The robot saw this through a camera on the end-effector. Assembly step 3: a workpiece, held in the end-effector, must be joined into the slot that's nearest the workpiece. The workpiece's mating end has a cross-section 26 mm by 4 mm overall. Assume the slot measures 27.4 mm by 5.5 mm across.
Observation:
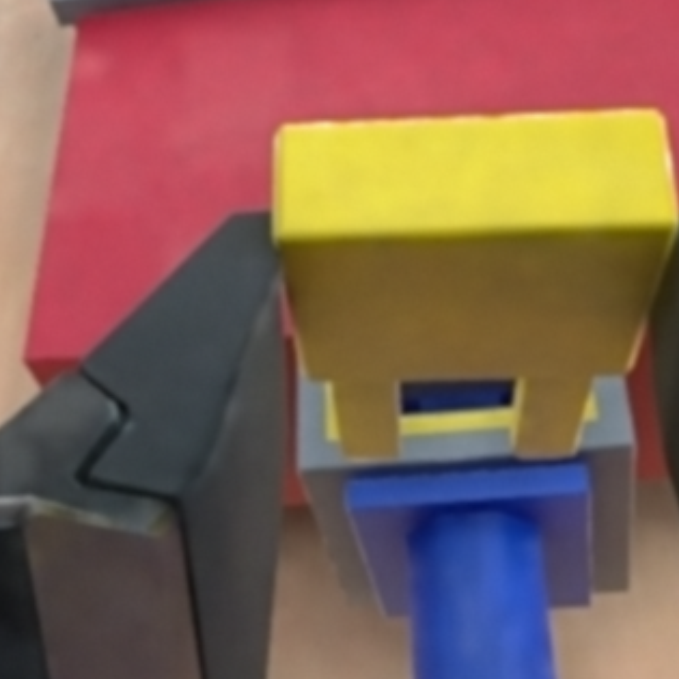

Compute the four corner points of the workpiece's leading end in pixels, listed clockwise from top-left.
(349, 444), (562, 440), (564, 461), (349, 464)
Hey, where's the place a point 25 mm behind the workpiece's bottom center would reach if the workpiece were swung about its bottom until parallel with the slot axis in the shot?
(433, 334)
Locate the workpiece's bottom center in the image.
(455, 452)
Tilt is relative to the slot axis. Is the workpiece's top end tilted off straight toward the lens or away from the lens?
Toward the lens, 9 degrees.
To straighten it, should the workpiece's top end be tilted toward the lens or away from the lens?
Away from the lens, 9 degrees.
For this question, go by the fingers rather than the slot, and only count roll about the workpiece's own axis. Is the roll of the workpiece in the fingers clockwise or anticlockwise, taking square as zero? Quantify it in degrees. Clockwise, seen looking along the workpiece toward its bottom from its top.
1 deg clockwise
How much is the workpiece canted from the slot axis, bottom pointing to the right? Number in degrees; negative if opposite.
-5
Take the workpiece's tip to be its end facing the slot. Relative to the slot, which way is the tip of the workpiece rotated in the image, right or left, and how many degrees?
Left, 5 degrees
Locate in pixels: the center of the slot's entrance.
(456, 389)
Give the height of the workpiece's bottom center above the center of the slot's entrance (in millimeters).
10.8
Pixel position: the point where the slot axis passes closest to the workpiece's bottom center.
(448, 343)
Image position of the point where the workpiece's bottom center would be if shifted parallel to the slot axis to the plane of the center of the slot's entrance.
(463, 495)
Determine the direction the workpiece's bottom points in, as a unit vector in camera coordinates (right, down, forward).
[0.12, 0.50, 0.86]
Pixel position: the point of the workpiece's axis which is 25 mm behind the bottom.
(460, 364)
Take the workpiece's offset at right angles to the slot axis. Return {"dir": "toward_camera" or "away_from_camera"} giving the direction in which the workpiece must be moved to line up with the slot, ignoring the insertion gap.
{"dir": "away_from_camera"}
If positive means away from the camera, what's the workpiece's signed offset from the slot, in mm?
-15.0 mm
